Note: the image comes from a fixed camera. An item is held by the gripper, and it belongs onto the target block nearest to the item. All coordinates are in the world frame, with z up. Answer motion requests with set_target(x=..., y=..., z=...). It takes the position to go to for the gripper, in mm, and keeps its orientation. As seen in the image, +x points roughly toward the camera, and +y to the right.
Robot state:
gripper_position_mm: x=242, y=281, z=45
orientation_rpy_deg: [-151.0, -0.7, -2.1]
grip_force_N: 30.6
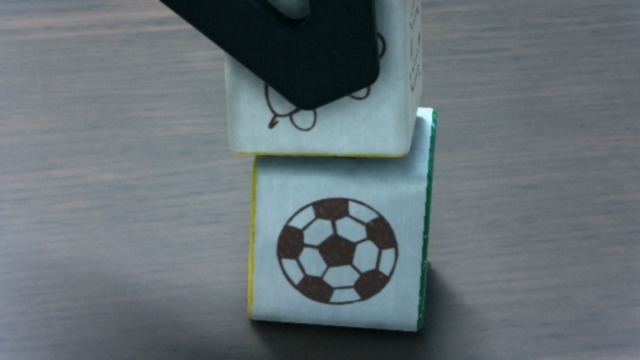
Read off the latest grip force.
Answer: 30.6 N
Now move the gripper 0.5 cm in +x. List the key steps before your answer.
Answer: Now at x=242, y=281, z=45
Move by x=5, y=0, z=0
x: 242 + 5 = 247
y: 281 + 0 = 281
z: 45 + 0 = 45
So: set_target(x=247, y=281, z=45)
